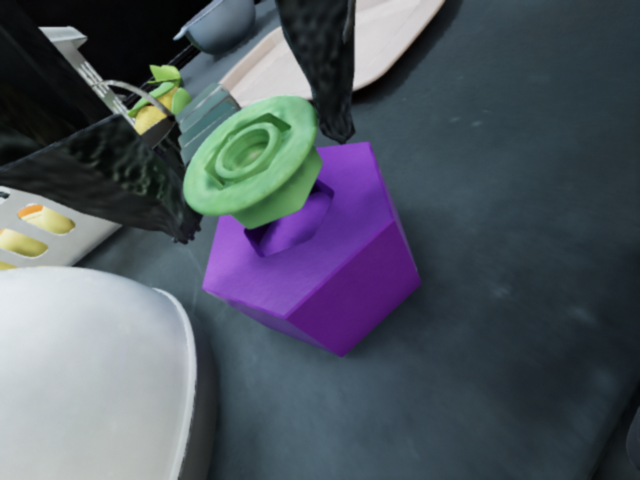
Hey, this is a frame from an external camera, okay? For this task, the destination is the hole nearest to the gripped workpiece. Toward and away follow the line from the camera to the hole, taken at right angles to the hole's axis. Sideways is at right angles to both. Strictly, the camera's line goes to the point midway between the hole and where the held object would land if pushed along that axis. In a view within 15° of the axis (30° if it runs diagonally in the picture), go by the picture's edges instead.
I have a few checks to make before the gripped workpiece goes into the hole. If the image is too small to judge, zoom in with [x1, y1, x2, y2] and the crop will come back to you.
[180, 70, 390, 280]
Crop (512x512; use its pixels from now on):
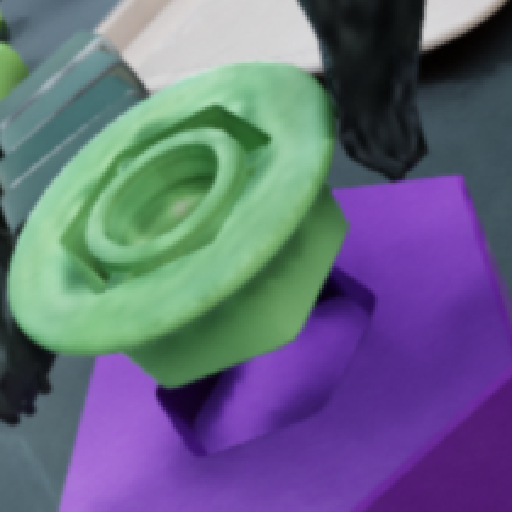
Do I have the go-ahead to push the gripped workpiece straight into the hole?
No. Tilt the gripped workpiece's top 6 deg away from the camera, pivoting on its lower end. Shift the gripped workpiece 2.3 mm left and 2.1 mm away from the camera. Then guide it straight in.
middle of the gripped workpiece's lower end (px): [231, 280]
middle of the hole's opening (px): [259, 347]
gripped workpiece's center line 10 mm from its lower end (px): [174, 211]
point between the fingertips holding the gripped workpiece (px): [215, 292]
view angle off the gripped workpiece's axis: 54 deg
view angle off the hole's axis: 54 deg
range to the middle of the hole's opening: 8.0 cm
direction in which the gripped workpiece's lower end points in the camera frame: [0.41, 0.49, 0.77]
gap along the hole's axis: 10.3 mm
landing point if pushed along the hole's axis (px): [282, 343]
